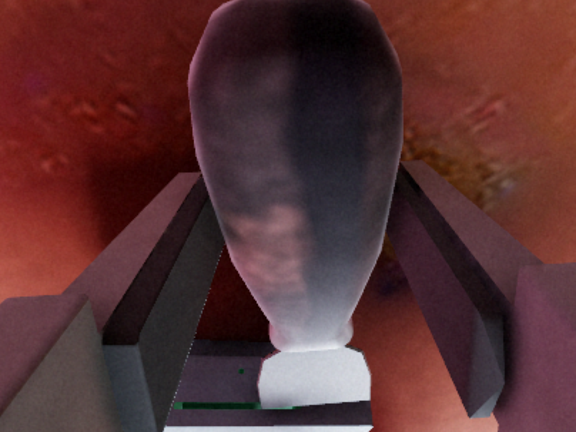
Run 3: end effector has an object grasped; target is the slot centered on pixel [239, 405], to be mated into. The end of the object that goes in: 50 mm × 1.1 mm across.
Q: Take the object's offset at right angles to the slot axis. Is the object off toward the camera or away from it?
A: away

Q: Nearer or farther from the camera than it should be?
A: farther

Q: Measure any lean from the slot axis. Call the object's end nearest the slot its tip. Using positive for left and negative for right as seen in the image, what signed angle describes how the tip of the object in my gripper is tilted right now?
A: -9°

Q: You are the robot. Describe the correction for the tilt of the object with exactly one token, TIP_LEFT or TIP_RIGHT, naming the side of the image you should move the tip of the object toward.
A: TIP_LEFT

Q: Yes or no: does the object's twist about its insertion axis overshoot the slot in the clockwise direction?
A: No

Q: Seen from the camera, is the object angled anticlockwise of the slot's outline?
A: Yes

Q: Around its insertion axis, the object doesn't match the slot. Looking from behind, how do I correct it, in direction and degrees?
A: Clockwise by 2°

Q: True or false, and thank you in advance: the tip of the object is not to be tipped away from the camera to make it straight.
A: True

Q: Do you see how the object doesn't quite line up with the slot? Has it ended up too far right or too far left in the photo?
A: It's ended up too far right.

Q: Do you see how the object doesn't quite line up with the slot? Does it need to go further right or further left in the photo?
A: It needs to go further left.
